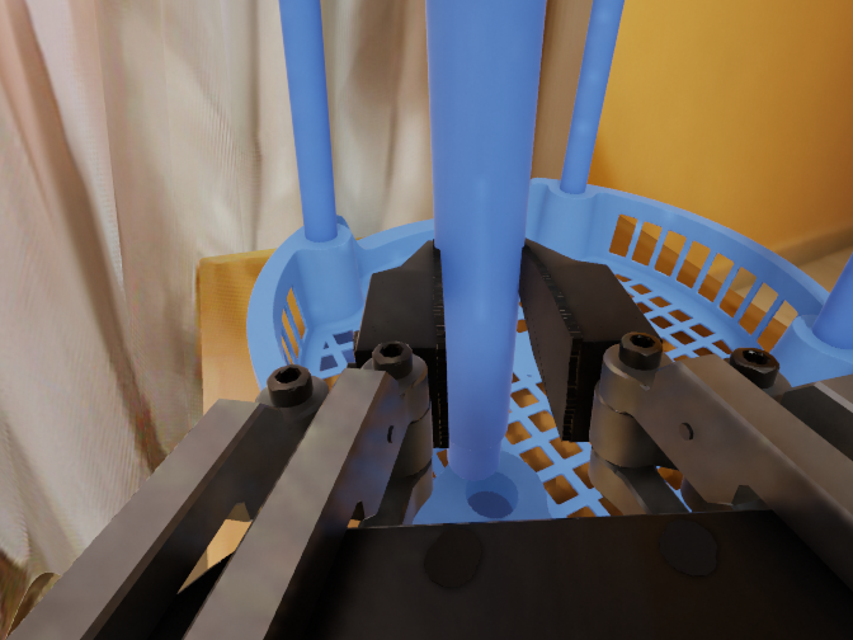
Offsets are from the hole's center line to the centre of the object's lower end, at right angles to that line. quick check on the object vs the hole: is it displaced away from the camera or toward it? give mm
away from the camera, 1.8 mm
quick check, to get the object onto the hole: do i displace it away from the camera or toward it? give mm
toward the camera, 1.8 mm
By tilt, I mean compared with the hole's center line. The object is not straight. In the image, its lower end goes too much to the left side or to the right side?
right
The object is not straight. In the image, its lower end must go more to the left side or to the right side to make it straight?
left
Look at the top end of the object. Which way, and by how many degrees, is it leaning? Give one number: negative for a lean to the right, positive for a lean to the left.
+2.8°
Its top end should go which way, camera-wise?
Away from the camera.
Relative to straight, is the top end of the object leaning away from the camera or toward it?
It leans 5.8 degrees toward the camera.
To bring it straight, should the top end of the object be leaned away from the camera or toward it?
Lean it 5.8 degrees away from the camera.
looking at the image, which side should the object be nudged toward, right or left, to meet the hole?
right
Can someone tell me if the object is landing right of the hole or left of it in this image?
It's landing left of it.
